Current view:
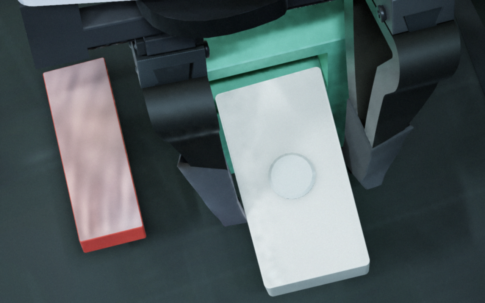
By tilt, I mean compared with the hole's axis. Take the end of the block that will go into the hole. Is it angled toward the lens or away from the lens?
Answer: Toward the lens
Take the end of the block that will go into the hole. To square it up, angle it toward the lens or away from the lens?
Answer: Away from the lens
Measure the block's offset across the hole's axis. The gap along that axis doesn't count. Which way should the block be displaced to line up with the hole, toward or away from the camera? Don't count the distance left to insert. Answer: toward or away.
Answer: away
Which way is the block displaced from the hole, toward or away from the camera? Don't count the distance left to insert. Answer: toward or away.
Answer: toward
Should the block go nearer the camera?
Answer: No
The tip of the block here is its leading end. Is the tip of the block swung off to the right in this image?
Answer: Yes.
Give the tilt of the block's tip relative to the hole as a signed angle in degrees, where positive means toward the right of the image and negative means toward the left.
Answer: +2°
